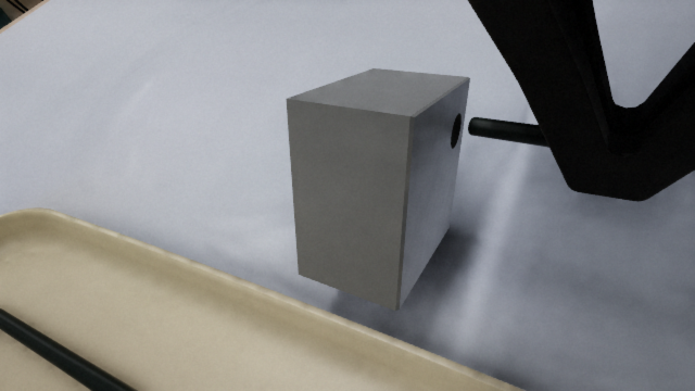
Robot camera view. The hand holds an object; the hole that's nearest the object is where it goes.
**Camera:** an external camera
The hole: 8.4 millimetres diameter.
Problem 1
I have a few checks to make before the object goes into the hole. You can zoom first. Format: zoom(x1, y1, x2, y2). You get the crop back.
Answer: zoom(420, 80, 530, 190)
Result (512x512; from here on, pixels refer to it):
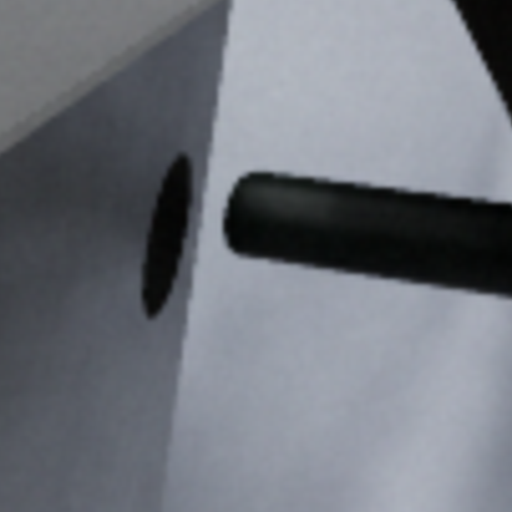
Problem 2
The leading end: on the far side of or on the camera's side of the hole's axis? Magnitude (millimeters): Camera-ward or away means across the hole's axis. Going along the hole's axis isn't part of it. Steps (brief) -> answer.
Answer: Leading end at (229, 211), hole at (167, 237)
Gap along the axis ≈ 2.5 mm
Pushed straight in, it lands at (181, 204)
Its miss has a component of 7.1 px away from the camera
Scale that way ≈ 4.24 px/mm
Offset = 7.1 / 4.24 = 1.7 mm
Final answer: 1.7 mm to the far side
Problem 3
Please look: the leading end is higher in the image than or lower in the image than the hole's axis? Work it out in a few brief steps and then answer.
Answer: Leading end at (229, 211), hole at (167, 237)
Gap along the axis ≈ 2.5 mm
Pushed straight in, it lands at (181, 204)
Its miss has a component of 34.7 px up in the image
Scale that way ≈ 19.96 px/mm
Offset = 34.7 / 19.96 = 1.7 mm
Final answer: higher
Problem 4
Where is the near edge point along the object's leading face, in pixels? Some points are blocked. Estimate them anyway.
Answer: (220, 209)
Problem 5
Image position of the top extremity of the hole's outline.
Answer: (184, 153)
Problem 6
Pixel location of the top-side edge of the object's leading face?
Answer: (238, 167)
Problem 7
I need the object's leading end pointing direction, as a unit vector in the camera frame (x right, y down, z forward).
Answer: [-0.87, -0.22, 0.44]
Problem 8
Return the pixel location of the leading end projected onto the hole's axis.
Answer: (216, 244)
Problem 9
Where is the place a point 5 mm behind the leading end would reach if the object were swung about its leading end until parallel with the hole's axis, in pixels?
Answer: (330, 225)
